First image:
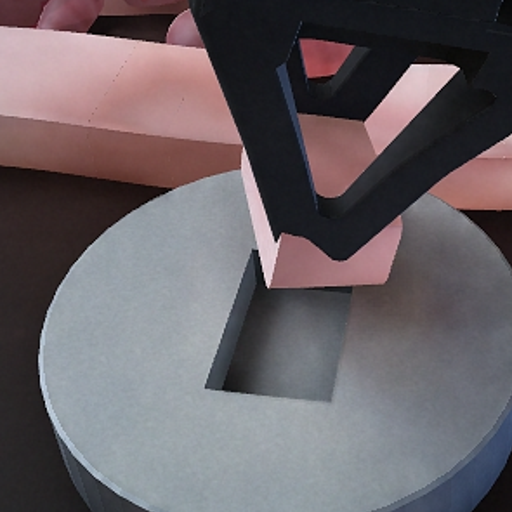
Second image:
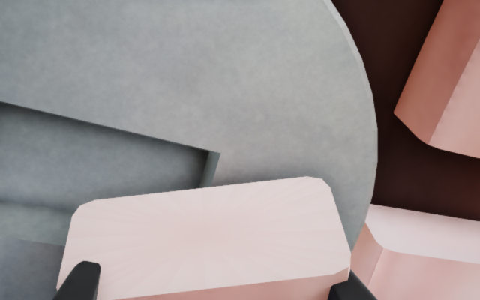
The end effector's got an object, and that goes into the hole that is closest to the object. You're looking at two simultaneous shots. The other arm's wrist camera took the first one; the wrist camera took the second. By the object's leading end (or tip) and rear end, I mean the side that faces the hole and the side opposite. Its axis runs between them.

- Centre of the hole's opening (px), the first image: (287, 321)
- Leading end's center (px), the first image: (307, 226)
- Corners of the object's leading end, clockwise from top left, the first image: (236, 167), (342, 167), (382, 288), (268, 292)
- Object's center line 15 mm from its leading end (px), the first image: (320, 174)
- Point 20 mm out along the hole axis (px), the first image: (280, 254)
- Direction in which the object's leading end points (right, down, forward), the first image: [-0.24, 0.70, 0.68]
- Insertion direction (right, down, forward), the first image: [-0.01, 0.71, 0.71]
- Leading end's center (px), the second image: (210, 240)
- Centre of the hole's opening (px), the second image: (91, 190)
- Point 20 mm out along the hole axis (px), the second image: (70, 261)
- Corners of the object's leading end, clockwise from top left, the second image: (78, 202), (322, 170), (322, 271), (116, 298)
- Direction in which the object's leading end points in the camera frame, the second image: [-0.08, -0.62, 0.78]
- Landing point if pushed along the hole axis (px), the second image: (208, 215)
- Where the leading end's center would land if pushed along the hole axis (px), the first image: (309, 250)
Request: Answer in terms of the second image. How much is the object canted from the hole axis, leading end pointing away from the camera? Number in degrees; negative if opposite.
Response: -13
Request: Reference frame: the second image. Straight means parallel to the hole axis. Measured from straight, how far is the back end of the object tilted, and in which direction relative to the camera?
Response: 13°, away from the camera
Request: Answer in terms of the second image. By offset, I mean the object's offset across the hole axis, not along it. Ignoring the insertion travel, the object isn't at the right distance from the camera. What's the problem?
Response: It's too far from the camera.
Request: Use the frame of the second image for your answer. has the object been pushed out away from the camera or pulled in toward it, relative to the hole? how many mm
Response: pushed out away from the camera, 3.7 mm
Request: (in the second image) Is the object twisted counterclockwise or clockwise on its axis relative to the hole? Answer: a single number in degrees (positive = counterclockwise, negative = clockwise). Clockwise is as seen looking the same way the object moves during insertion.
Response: +23
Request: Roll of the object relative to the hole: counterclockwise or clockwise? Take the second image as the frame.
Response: Counterclockwise
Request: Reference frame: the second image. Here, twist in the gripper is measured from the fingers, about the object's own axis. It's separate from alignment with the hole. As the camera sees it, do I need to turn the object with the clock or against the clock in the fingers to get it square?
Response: with
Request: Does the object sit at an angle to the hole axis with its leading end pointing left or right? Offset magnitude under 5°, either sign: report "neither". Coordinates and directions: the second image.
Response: neither
